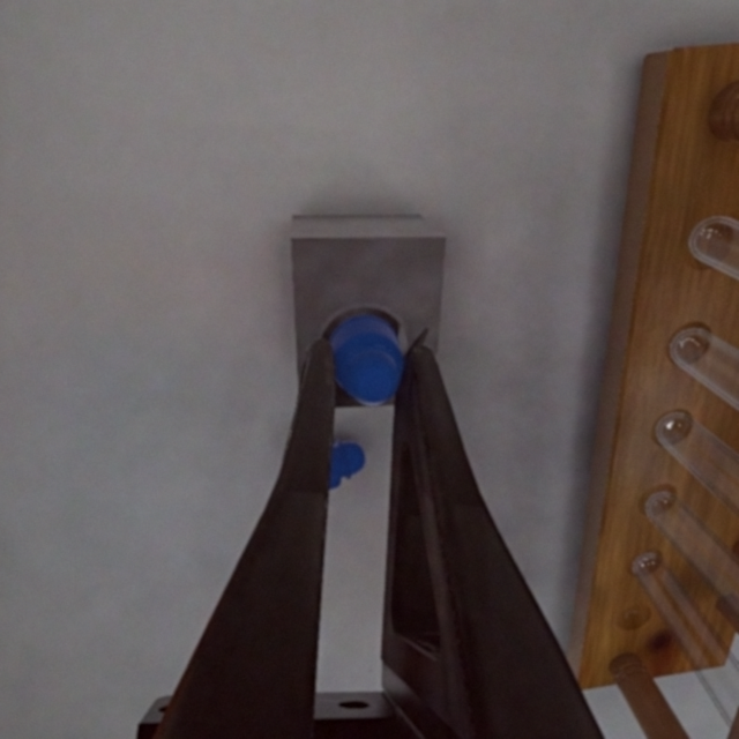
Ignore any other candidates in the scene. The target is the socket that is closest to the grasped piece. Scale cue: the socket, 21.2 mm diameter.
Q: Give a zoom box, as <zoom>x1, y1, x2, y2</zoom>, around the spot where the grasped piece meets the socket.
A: <zoom>290, 270, 450, 430</zoom>
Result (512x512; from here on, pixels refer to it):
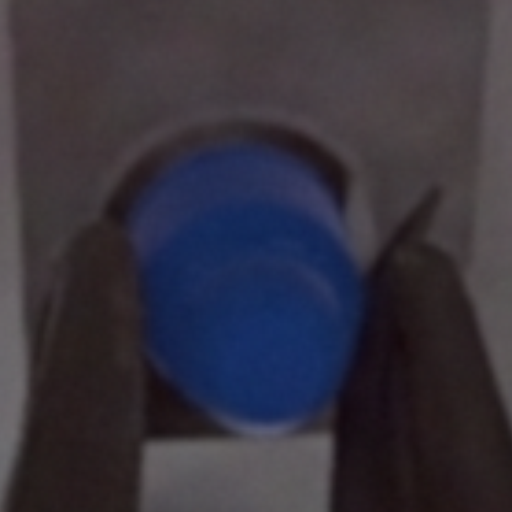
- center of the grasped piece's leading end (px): [235, 253]
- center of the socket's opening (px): [236, 254]
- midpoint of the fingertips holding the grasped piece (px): [252, 263]
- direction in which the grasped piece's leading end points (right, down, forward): [-0.12, -0.41, 0.90]
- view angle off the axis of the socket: 24 degrees
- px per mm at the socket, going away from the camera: 12.2
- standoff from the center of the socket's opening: 4.1 mm
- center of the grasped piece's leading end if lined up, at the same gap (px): [241, 276]
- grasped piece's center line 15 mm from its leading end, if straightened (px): [260, 345]
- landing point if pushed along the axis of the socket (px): [230, 232]

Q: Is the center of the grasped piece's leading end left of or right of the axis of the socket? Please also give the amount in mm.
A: 0.0 mm

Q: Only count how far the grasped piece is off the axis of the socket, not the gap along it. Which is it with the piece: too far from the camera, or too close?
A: Too close to the camera, 1.9 mm.

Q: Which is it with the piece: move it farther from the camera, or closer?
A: Move it farther from the camera, 1.9 mm.
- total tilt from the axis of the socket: 1 degree
